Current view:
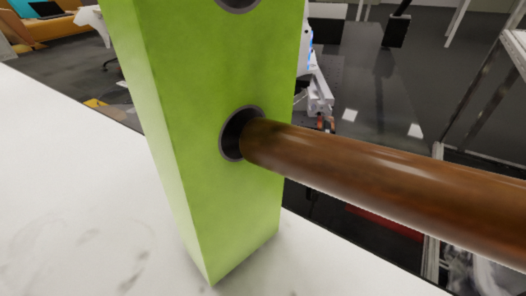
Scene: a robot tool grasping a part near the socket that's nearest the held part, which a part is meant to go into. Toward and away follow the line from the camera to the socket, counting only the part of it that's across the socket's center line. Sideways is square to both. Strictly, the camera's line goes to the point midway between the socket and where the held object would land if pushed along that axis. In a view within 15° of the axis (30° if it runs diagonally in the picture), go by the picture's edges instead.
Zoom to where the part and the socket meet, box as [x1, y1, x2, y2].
[170, 56, 410, 296]
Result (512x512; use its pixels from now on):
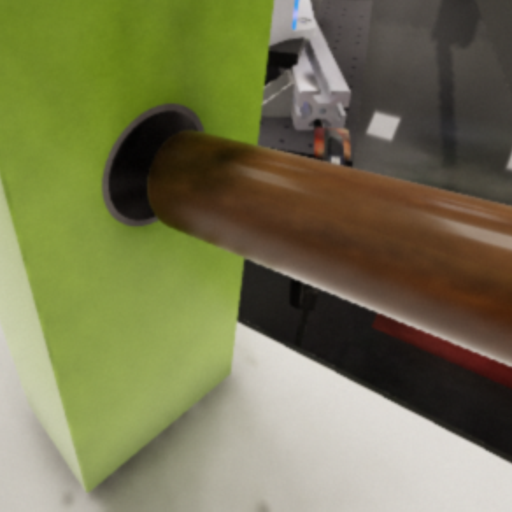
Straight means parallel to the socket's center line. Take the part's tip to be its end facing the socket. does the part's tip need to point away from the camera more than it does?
no
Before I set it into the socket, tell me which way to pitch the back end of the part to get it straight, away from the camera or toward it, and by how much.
Away from the camera by 5.7°
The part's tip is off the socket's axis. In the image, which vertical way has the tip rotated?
Down
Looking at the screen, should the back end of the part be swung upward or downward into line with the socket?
downward
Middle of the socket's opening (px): [157, 168]
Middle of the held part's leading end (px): [176, 177]
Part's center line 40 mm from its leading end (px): [414, 256]
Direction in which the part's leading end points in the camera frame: [-0.72, -0.25, 0.64]
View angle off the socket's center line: 48.8 deg
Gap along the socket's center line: 3.3 mm
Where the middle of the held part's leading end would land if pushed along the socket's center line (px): [164, 168]
